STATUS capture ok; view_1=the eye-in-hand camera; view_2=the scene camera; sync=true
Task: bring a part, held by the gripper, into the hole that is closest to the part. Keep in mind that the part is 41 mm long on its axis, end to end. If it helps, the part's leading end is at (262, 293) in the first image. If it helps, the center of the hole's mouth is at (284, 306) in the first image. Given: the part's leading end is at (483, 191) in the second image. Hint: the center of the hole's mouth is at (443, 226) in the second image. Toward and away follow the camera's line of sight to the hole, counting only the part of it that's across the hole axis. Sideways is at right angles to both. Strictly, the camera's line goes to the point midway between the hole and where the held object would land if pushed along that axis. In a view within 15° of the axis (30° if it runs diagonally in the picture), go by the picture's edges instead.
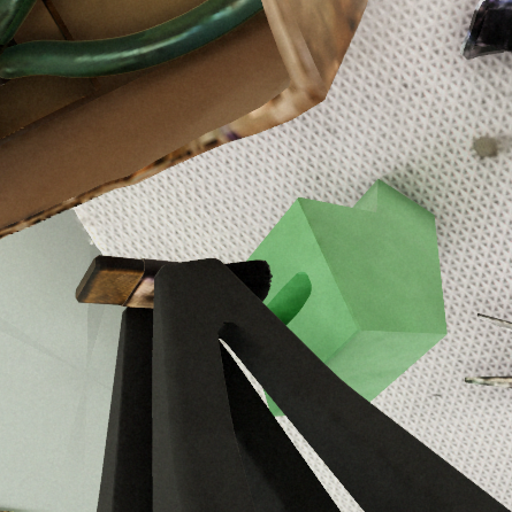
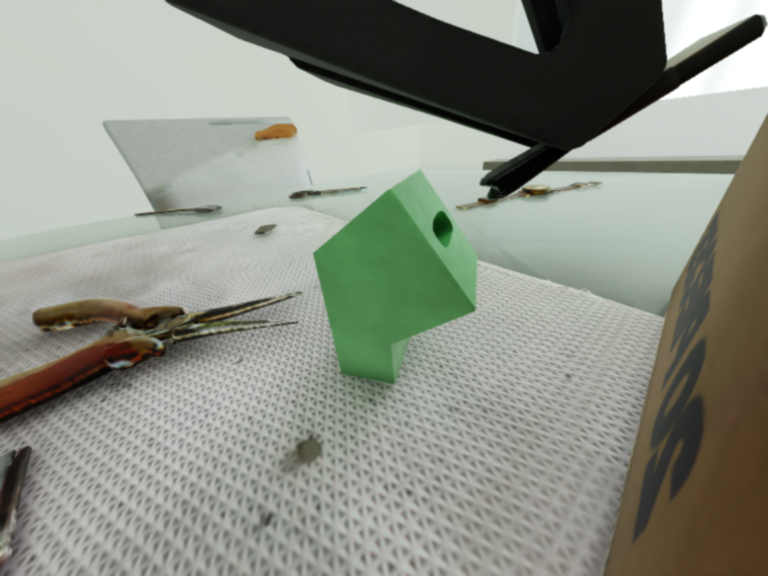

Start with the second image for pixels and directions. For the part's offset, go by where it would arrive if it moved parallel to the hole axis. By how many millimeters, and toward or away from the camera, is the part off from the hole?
10.5 mm toward the camera.
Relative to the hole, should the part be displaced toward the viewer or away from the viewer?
Away from the viewer
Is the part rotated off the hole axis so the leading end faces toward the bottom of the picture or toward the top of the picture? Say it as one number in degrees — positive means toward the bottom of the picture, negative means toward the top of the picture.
-1
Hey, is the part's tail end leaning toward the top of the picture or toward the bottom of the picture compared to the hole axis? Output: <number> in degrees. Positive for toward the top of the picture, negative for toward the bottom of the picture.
-1
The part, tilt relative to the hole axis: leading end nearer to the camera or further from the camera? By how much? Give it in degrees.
Nearer, 3°
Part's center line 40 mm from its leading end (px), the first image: (89, 279)
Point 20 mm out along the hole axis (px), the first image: (217, 302)
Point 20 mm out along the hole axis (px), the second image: (509, 185)
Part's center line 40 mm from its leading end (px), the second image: (725, 38)
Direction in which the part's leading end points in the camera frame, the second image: [-0.76, 0.41, 0.50]
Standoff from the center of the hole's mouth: 14.9 mm
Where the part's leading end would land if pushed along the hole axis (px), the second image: (430, 225)
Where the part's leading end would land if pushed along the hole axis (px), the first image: (312, 297)
